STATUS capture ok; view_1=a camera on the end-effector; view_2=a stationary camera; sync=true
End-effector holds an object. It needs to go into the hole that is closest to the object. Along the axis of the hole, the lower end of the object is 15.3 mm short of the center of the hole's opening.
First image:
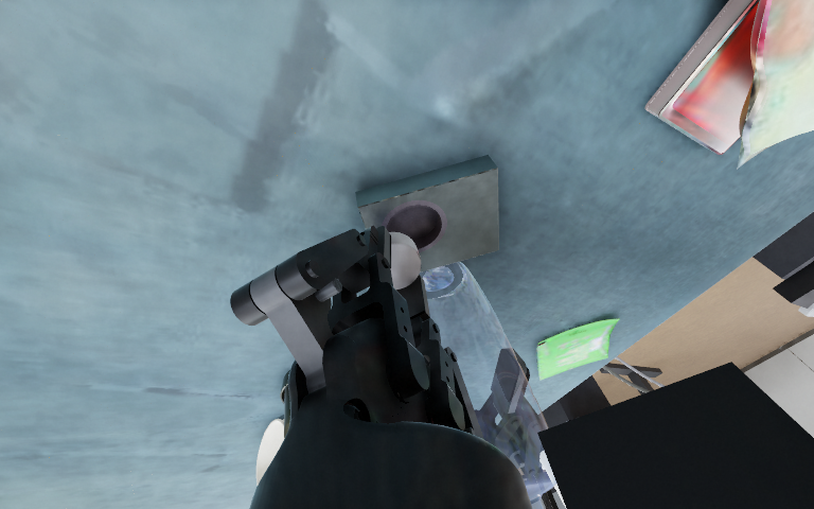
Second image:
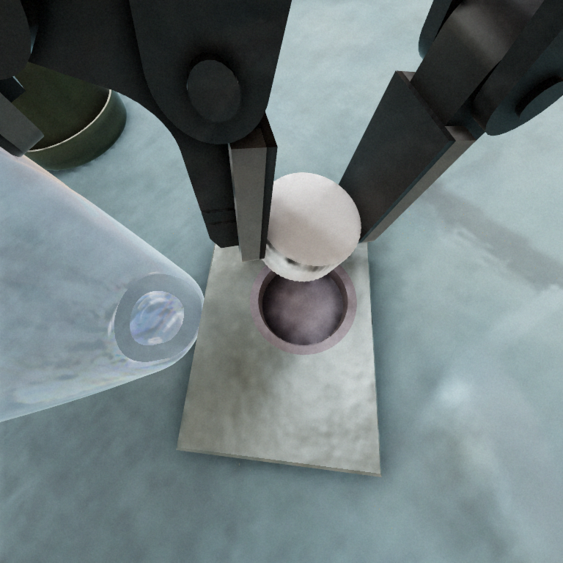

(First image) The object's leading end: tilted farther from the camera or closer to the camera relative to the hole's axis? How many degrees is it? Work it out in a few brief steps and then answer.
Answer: If it were straight, the object would be seen about 43° from end-on
It's seen about 28° from end-on
Its back end leans 43 - 28 = 15° closer to the camera, so its leading end points farther from the camera
So: 15 degrees farther
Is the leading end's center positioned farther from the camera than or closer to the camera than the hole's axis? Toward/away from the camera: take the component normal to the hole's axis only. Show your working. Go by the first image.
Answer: The first image: leading end at [391, 254], hole at [414, 228]
The second image: leading end at [298, 240], hole at [302, 298]
Let g be the gap along the axis, d the offset away from the first image's camera, and s the offset to the right in the first image
s ≈ -18.0 mm
In the first image it looks 10.7 mm out along the axis: 0.64 g + 0.76 d + 0.05 s = 10.7
In the second image it looks -2.3 mm across the axis (right is positive): -1.0 d + 0.01 s = -2.3
Solving: g = 15.6 mm, d = 2.1 mm
So: farther
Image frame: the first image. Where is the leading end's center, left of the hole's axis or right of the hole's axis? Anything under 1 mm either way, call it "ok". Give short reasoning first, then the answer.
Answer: Leading end at [391, 254], hole at [414, 228]
Gap along the axis ≈ 15.3 mm
Pushed straight in, it lands at [388, 238]
Its miss has a component of 28.1 px left
Scale that way ≈ 1.56 px/mm
Offset = 28.1 / 1.56 = 18.0 mm
So: left
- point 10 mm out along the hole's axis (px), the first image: [417, 238]
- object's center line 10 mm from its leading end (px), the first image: [393, 262]
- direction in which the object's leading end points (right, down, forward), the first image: [-0.14, -0.46, 0.87]
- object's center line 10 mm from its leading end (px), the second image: [306, 226]
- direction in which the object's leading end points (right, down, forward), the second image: [-0.17, 0.27, 0.95]
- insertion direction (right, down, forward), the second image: [0.08, 0.30, 0.95]
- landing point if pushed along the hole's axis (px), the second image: [298, 257]
